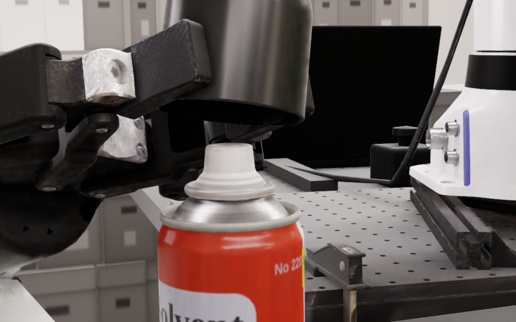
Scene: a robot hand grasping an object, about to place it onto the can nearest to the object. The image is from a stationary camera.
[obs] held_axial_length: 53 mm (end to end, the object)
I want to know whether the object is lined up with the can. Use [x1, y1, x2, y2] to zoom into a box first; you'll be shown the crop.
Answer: [90, 0, 300, 210]
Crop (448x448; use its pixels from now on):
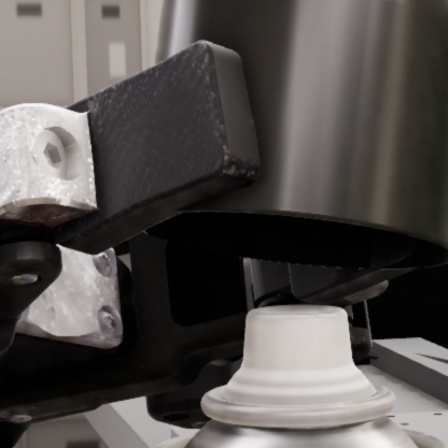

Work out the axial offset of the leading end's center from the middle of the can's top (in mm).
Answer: 11.4 mm

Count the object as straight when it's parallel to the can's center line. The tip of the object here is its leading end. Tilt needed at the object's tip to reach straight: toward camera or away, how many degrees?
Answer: Away, 13°

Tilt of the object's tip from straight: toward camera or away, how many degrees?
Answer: Toward, 13°

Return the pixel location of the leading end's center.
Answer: (296, 242)

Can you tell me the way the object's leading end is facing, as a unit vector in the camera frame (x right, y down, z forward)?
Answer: [-0.10, 0.99, -0.10]

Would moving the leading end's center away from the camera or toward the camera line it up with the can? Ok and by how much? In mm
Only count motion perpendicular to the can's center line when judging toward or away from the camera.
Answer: Away, 3.4 mm

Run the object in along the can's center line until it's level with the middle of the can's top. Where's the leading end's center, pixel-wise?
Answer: (297, 311)

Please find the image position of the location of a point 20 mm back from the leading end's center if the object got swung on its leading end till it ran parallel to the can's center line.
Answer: (293, 118)

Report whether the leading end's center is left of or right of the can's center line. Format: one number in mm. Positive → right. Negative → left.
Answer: 0.1

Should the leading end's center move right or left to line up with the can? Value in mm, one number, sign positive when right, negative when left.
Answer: -0.1

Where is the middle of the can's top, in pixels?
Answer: (297, 309)
